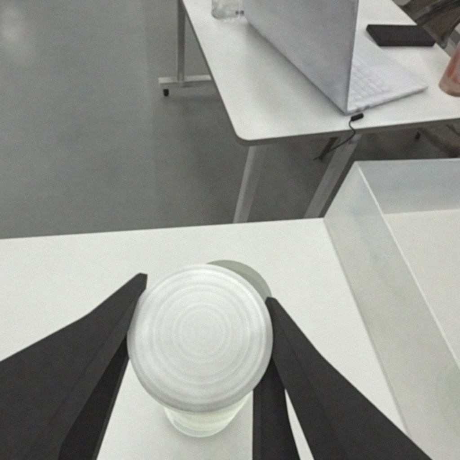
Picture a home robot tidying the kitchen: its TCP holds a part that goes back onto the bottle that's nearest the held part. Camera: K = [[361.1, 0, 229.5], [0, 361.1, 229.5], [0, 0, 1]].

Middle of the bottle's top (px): [227, 300]
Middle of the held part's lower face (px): [199, 339]
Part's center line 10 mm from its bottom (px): [201, 333]
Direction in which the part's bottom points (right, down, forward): [-0.14, 0.44, 0.89]
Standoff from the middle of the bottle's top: 14.6 mm
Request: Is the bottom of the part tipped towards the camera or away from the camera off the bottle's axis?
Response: Away
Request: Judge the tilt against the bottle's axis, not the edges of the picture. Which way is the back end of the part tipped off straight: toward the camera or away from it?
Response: The back end is tipped toward the camera.
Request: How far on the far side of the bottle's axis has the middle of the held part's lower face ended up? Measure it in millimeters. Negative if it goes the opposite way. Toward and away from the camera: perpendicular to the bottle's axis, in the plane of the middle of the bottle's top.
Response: -21.1
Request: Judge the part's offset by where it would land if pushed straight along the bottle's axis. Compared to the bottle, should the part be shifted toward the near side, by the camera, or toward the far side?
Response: Toward the far side, 21.1 mm.
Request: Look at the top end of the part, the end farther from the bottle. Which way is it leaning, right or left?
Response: Right
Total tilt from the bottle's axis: 9°
